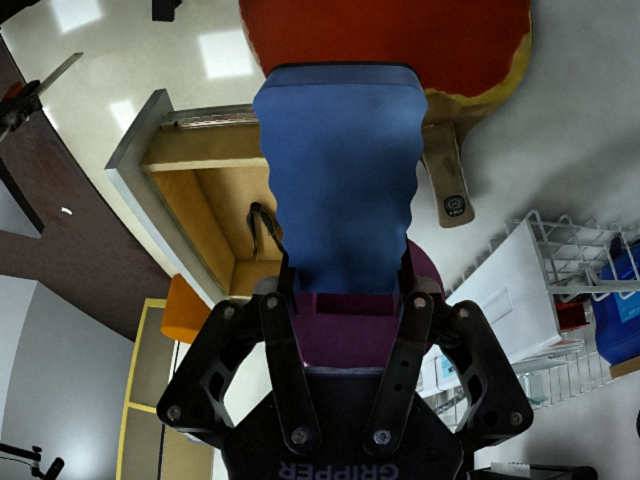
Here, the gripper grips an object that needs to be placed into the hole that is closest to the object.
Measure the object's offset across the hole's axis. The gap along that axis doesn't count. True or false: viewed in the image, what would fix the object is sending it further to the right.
True

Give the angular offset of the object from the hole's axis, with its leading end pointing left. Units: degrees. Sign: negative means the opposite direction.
-1

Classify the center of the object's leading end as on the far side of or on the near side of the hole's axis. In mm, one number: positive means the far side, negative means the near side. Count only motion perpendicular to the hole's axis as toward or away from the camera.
1.7

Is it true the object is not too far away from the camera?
No

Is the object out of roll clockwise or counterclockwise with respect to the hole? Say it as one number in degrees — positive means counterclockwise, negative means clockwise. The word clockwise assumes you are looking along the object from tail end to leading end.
0

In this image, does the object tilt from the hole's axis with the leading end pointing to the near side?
yes

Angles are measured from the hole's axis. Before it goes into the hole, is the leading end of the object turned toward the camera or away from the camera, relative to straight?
toward

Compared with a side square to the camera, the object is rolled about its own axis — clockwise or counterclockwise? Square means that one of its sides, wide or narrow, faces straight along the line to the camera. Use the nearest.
clockwise
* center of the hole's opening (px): (361, 295)
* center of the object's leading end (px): (346, 277)
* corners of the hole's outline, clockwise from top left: (314, 274), (408, 277), (410, 316), (310, 312)
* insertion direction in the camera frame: [0.07, 0.54, 0.84]
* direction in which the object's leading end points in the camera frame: [0.07, 0.66, 0.75]
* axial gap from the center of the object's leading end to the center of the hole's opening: 18.6 mm
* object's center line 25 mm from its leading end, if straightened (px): (346, 253)
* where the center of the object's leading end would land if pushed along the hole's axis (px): (346, 291)
